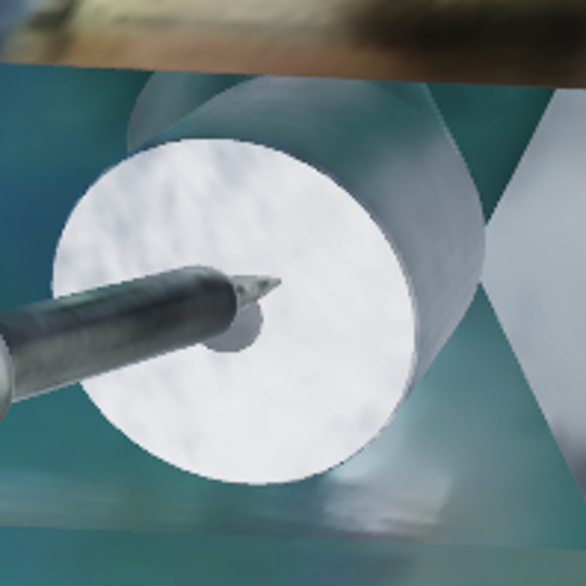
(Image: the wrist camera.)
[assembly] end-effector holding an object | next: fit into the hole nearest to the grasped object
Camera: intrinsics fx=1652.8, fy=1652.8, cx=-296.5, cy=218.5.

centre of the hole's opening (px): [221, 314]
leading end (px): [277, 281]
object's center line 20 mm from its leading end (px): [185, 306]
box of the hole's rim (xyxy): [182, 276, 262, 353]
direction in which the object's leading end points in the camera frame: [0.73, -0.11, 0.68]
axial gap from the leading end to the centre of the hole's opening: 8 mm
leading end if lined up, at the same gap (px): [200, 335]
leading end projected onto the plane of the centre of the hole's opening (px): [297, 261]

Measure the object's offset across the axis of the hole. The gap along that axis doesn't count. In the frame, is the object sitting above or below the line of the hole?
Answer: Above

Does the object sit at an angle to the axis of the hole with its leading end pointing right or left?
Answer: right

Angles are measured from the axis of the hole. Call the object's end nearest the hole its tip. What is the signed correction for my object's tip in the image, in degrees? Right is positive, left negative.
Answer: -12°

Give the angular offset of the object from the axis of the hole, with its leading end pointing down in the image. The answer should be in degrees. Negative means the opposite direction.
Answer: 7

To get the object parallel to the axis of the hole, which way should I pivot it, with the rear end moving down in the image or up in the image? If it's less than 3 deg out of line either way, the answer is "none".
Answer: down

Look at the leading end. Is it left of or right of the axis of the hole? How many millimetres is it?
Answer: 8 mm right

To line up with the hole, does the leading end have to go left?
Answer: yes
